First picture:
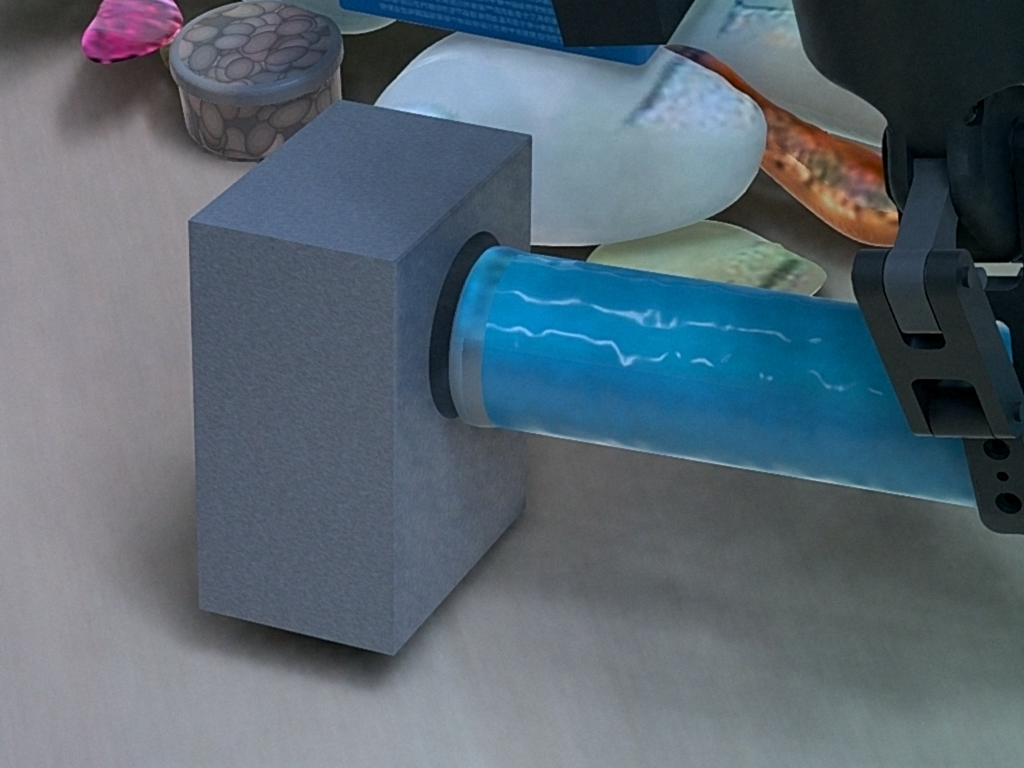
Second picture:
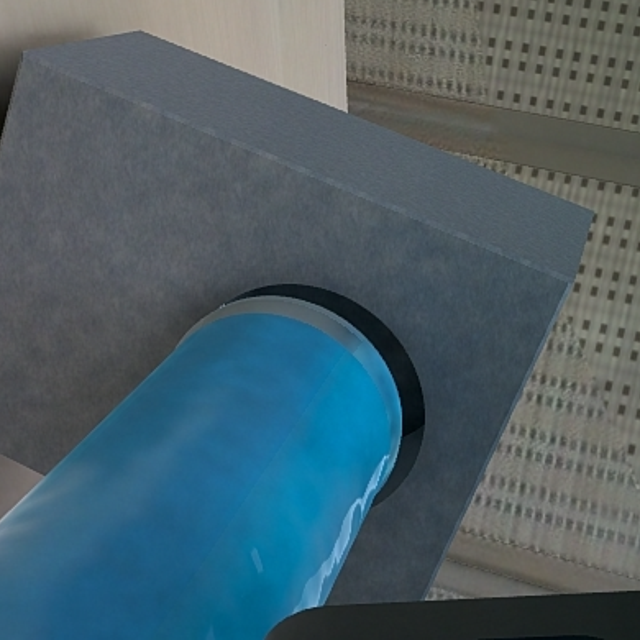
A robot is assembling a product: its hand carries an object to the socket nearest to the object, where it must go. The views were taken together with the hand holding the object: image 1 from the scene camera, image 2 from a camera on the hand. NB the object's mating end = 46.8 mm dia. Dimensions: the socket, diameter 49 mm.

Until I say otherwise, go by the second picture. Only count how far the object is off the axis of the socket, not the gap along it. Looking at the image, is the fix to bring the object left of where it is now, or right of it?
The fix is to bring it right.
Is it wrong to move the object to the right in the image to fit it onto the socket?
No
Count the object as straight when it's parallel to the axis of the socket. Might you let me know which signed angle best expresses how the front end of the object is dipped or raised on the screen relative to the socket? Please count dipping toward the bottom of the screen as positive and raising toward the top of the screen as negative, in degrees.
-3°
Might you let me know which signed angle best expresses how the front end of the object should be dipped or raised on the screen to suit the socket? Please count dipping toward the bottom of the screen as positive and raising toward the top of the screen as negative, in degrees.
+3°
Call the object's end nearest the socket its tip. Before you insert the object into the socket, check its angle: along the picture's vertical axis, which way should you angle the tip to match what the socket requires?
Down
